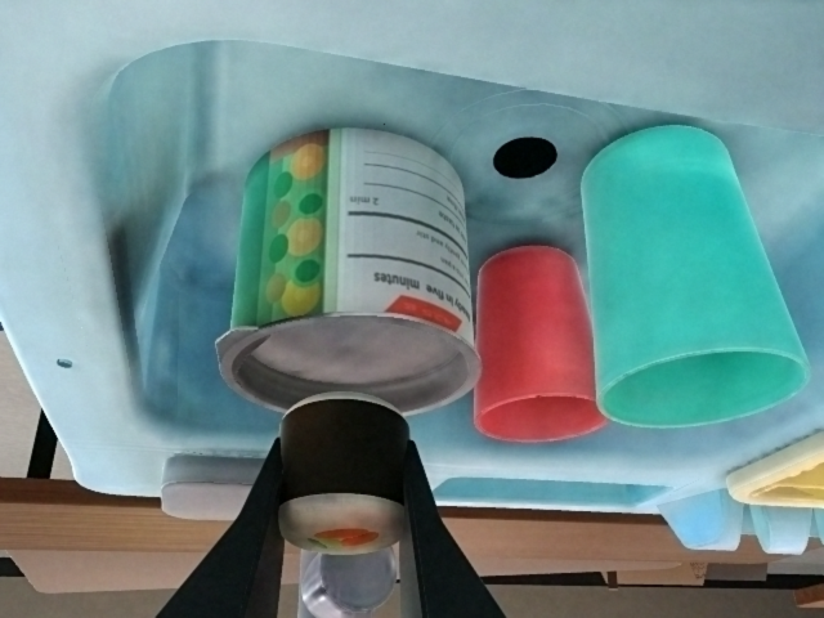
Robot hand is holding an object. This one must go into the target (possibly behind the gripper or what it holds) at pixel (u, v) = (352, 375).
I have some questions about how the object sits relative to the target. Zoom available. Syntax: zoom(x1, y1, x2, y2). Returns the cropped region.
zoom(100, 160, 500, 560)
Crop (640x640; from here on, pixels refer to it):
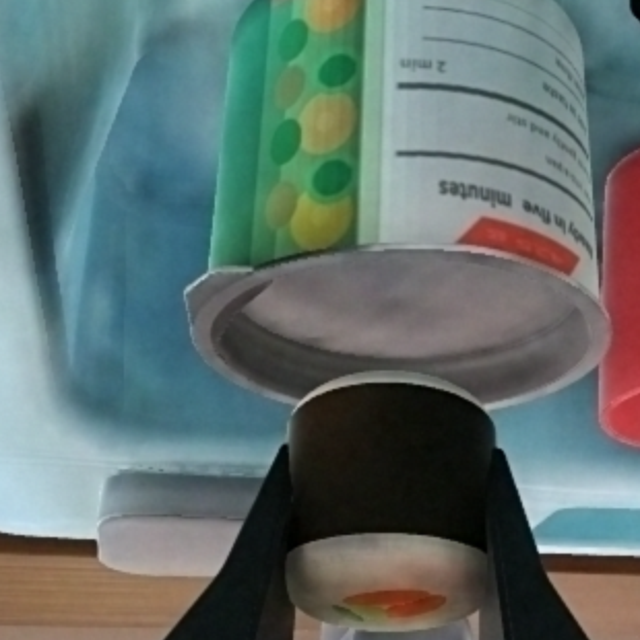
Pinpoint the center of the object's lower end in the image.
[393, 407]
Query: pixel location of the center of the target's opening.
[404, 345]
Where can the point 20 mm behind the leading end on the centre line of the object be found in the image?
[390, 527]
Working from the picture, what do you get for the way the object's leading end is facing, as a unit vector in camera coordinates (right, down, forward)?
[-0.03, -0.84, 0.54]
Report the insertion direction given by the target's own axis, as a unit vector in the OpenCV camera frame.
[-0.02, -0.88, 0.48]
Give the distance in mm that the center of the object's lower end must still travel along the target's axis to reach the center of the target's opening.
9.0 mm
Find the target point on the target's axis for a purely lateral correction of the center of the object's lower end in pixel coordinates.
[404, 397]
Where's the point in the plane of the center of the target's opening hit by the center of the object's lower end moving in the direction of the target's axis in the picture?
[394, 355]
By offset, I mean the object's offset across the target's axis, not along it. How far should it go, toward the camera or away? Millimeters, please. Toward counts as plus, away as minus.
+4.5 mm
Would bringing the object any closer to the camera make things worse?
No
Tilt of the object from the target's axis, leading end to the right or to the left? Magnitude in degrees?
0 deg
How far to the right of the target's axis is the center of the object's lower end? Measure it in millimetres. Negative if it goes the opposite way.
-1.7
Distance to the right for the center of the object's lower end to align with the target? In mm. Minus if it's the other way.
1.7
